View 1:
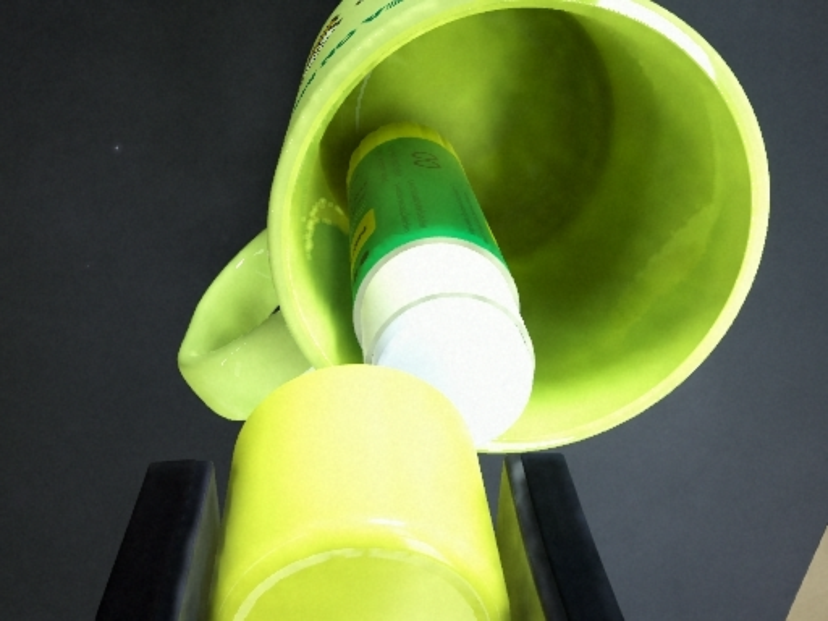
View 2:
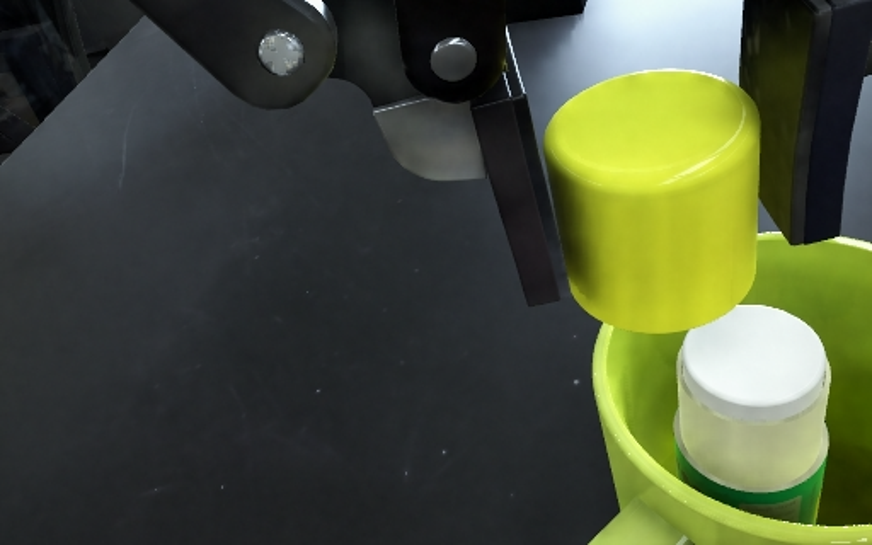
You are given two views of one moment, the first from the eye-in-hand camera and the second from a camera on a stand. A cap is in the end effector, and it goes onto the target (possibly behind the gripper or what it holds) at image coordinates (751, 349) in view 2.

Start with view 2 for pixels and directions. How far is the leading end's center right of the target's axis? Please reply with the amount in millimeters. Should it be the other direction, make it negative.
-15.3

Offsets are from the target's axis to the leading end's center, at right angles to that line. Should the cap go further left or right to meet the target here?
right

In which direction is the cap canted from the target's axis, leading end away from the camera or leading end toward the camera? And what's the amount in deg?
away, 1°

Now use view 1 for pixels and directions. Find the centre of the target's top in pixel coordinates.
(453, 386)

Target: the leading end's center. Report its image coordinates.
(355, 469)

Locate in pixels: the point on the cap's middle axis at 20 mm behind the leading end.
(358, 581)

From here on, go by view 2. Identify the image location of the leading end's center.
(657, 266)

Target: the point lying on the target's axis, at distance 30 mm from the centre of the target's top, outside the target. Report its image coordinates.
(755, 227)

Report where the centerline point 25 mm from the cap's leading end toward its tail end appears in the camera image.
(647, 145)

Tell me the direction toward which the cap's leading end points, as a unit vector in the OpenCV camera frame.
[0.26, 0.71, 0.65]

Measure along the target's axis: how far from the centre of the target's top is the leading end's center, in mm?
24.2 mm

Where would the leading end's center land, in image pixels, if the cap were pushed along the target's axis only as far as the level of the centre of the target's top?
(665, 357)

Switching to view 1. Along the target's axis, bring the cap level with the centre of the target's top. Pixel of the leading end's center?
(353, 375)

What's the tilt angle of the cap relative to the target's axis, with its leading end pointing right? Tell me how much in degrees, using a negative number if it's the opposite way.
0
